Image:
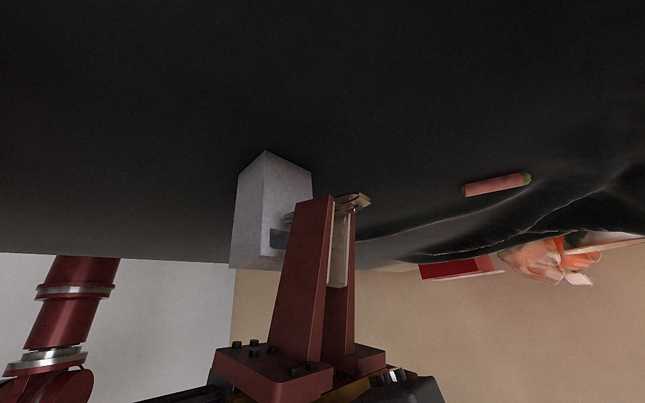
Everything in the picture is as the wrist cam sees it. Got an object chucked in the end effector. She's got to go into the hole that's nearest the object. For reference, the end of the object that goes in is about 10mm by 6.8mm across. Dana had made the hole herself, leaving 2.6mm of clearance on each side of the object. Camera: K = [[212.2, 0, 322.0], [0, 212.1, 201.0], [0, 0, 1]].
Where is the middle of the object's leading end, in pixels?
(288, 220)

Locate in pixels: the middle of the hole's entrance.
(280, 239)

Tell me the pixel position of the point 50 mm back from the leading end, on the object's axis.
(358, 202)

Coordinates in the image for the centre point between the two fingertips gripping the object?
(325, 208)

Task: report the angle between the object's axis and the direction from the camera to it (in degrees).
43.7°

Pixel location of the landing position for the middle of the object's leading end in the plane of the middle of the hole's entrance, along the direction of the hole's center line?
(284, 222)

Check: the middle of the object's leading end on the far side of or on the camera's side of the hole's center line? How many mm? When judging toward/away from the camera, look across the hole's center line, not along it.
far side, 9 mm

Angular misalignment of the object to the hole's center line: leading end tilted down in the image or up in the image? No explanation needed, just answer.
up

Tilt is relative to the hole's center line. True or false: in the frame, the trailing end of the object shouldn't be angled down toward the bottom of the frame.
True

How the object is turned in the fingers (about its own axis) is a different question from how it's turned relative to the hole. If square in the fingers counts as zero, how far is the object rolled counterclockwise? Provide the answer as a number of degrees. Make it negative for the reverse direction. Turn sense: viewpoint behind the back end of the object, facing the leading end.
6.0

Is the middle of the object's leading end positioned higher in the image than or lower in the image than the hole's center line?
higher
